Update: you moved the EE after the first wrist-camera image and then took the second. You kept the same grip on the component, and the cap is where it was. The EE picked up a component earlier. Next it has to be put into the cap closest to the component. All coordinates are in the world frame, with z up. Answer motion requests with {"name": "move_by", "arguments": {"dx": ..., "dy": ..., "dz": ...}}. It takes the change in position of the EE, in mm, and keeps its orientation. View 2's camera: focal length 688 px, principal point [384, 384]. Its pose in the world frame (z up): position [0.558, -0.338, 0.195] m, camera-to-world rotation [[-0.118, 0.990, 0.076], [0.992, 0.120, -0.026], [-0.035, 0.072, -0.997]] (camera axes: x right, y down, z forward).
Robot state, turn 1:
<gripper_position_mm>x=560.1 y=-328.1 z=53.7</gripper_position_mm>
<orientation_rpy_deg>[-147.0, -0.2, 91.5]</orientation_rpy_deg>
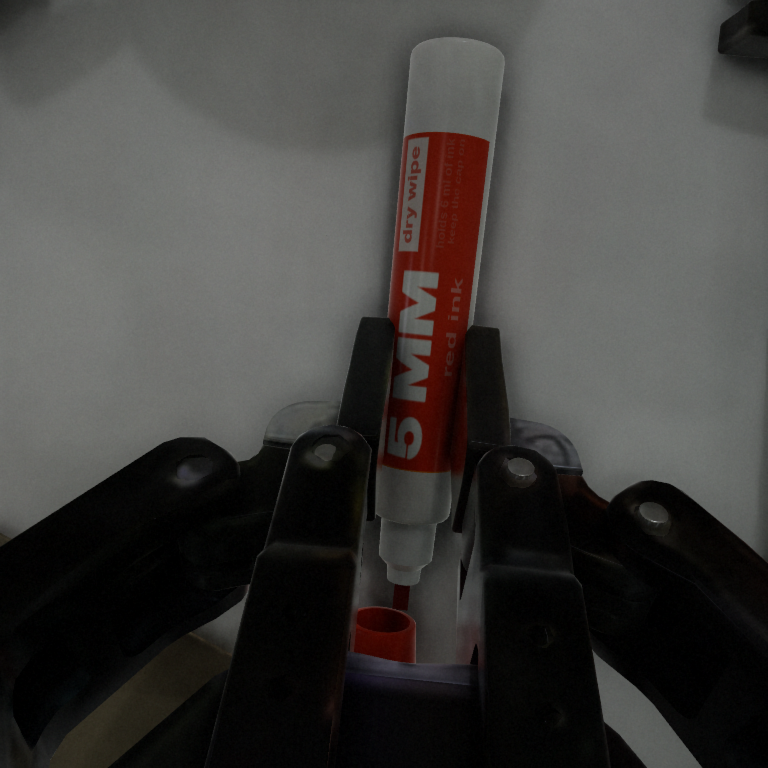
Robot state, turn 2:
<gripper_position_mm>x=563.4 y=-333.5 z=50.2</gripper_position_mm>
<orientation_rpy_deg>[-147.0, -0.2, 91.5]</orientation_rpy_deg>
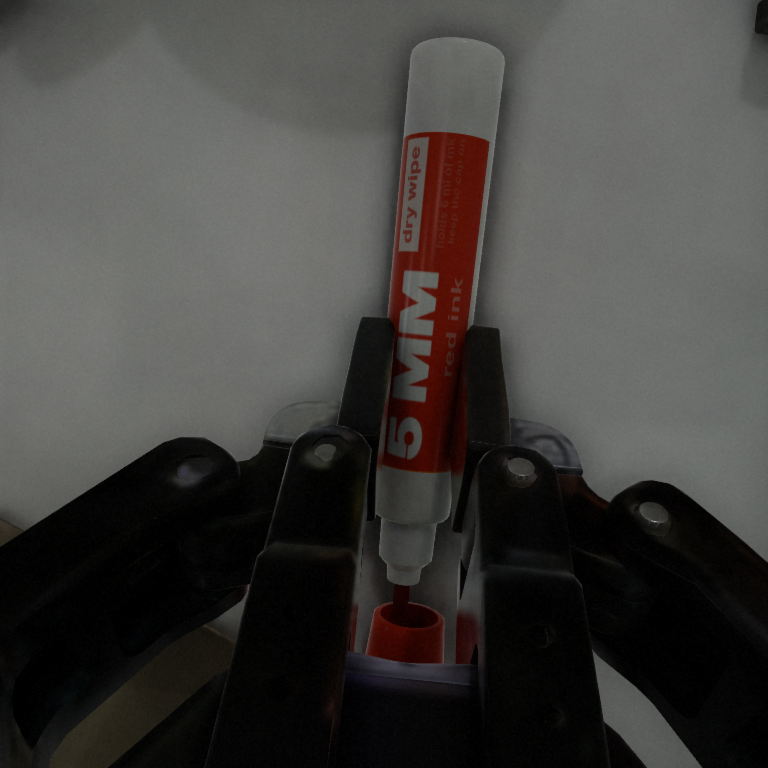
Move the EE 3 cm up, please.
{"name": "move_by", "arguments": {"dx": 0.0, "dy": 0.0, "dz": 30.0}}
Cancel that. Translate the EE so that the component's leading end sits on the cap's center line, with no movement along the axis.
{"name": "move_by", "arguments": {"dx": 0.0, "dy": 2.0, "dz": 1.6}}
